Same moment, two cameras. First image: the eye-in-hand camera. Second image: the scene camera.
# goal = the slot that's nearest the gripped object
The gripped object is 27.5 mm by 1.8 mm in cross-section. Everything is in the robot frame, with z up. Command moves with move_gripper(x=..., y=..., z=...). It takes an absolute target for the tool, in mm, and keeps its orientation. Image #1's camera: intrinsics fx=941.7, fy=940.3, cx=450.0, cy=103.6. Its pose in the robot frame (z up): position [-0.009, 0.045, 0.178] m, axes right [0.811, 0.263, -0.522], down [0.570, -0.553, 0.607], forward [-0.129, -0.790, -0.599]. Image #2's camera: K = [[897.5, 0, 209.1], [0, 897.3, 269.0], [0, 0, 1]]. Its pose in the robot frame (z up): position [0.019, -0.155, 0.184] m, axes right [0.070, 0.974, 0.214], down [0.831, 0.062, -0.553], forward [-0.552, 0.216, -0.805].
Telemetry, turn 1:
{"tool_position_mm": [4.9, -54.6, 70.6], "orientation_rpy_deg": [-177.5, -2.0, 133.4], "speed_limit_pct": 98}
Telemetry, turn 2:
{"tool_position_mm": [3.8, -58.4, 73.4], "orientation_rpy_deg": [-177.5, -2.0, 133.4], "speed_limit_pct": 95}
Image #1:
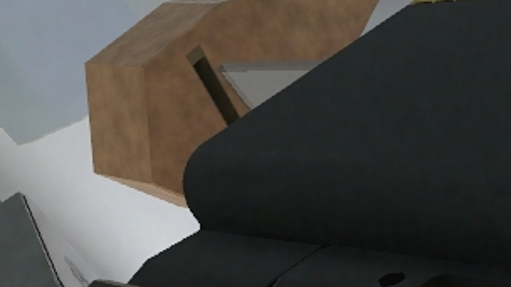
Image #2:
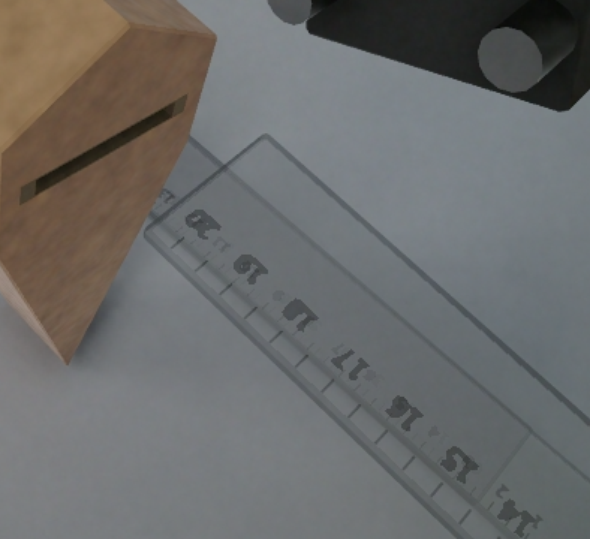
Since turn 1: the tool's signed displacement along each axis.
[-1.1, -3.8, 2.8]

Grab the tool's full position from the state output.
[3.8, -58.4, 73.4]

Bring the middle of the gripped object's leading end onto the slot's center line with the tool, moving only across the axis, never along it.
move_gripper(x=7.0, y=-62.1, z=69.2)
